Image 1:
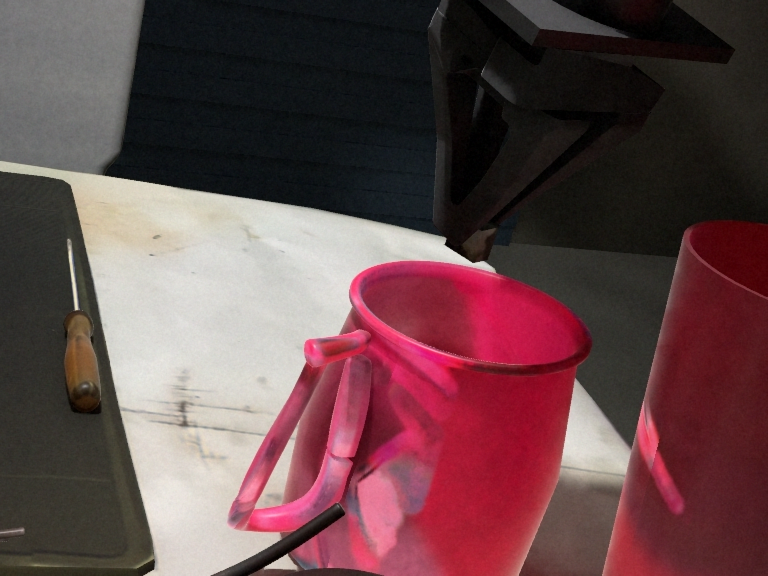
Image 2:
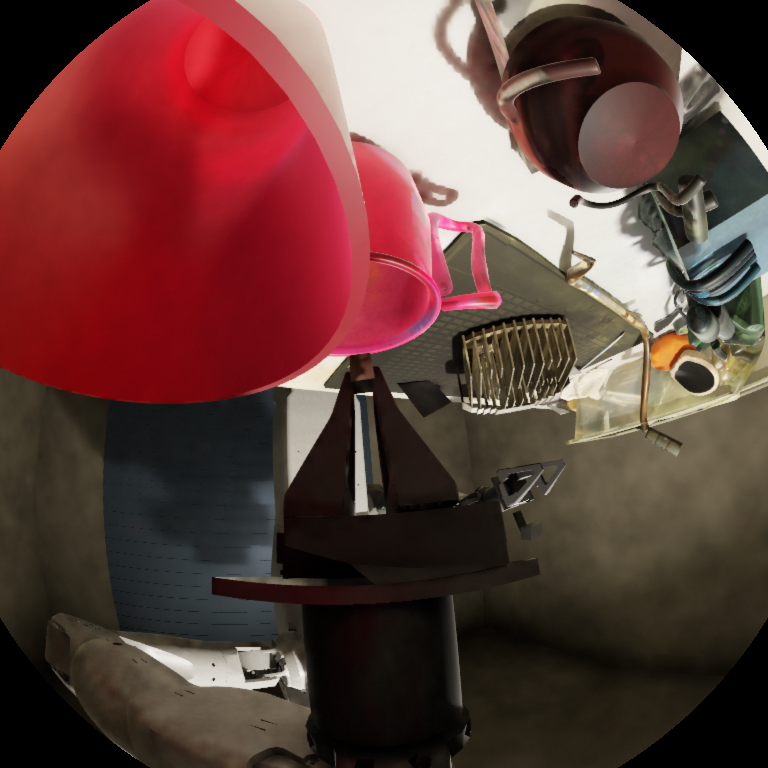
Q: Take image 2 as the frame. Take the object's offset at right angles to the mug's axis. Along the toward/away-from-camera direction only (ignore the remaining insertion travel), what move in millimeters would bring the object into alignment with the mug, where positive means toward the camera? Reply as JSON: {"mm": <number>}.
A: {"mm": 5}

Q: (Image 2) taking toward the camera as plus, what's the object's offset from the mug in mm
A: -5 mm

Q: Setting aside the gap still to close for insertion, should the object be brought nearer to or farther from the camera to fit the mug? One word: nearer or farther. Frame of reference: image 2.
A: nearer

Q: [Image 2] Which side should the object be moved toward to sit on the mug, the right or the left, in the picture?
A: left

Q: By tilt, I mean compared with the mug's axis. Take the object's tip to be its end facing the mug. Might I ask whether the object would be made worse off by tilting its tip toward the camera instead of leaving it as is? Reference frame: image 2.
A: No

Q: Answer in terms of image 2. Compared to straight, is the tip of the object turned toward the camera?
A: No
